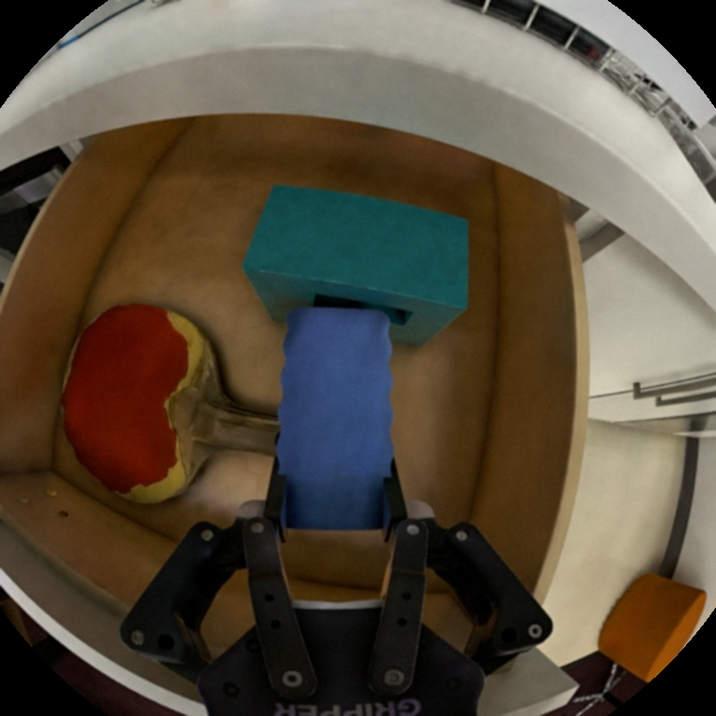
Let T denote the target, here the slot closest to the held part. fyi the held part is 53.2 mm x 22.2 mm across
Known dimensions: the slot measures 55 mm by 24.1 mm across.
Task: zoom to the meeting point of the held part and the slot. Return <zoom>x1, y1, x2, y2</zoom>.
<zoom>160, 260, 520, 620</zoom>
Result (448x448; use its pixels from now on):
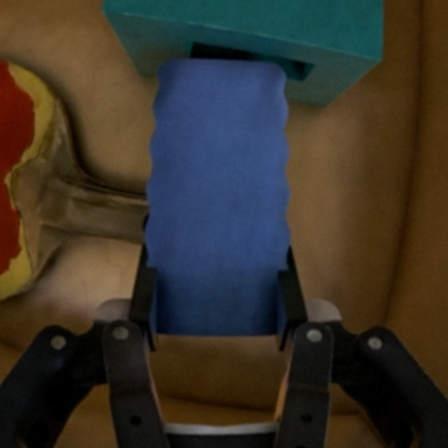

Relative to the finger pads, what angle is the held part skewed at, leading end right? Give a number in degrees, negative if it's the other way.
0.2

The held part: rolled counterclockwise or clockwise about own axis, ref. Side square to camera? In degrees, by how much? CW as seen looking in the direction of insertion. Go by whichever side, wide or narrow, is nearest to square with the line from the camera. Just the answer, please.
clockwise, 0.6 degrees

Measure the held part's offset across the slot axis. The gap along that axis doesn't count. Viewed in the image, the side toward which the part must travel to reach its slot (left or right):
Right

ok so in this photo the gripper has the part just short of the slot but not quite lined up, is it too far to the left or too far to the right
too far to the left

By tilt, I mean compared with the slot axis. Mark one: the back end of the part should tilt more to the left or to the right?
left

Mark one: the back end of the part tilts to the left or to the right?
right

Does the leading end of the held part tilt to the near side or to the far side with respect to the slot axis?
far side

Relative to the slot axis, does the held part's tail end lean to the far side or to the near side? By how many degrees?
near side, 6.4 degrees
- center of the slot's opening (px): [248, 61]
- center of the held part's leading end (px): [220, 69]
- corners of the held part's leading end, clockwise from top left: [166, 56], [276, 60], [268, 82], [171, 78]
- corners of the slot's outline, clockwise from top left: [185, 40], [316, 64], [303, 81], [189, 61]
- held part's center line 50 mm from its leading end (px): [217, 186]
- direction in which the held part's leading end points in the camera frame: [0.01, -0.95, 0.31]
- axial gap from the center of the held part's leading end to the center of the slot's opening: 6 mm
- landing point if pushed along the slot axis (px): [223, 56]
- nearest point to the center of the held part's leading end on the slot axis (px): [246, 75]
